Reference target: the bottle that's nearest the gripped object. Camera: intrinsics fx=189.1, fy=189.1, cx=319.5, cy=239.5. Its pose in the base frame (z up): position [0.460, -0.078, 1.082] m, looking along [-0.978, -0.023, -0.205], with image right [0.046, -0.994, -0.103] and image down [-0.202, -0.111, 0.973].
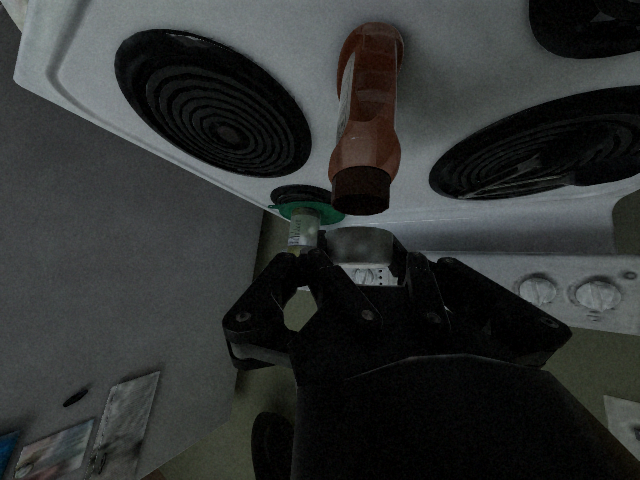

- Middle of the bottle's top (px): [359, 206]
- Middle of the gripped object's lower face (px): [357, 236]
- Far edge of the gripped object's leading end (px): [357, 243]
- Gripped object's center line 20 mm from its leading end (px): [357, 260]
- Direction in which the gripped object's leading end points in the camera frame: [0.05, -0.97, 0.23]
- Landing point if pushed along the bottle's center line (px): [359, 207]
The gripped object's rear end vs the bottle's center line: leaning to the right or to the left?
Right
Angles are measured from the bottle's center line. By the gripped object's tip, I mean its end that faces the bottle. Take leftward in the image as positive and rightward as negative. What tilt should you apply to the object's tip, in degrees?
-3°
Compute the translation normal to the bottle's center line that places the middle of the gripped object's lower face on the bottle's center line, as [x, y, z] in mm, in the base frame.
[2.9, 0.6, 0.0]
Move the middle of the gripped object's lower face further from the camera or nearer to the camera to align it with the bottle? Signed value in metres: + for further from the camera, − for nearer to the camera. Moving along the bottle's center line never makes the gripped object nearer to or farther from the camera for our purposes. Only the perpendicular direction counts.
-0.0030
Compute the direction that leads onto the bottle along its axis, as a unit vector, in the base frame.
[0.00, 0.00, -1.00]
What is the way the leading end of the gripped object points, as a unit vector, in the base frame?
[-0.03, 0.06, -1.00]
